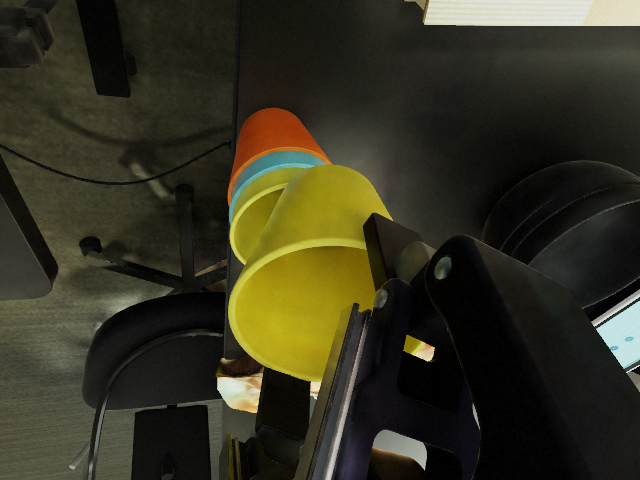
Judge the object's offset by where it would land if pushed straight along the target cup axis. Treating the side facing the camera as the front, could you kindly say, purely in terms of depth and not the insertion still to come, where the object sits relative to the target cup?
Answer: In front of it
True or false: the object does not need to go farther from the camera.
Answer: False
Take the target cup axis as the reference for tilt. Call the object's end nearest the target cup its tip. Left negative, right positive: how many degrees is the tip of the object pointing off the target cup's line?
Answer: 10°
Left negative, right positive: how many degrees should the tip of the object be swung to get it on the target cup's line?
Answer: -10°
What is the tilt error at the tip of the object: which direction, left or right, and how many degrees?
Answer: Right, 10°
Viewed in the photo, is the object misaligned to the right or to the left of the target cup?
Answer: Right
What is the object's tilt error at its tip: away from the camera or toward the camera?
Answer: The tip is off by 11° away from the camera.
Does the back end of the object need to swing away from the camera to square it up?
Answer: Yes
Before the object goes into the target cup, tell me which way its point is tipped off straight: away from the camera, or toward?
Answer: Away
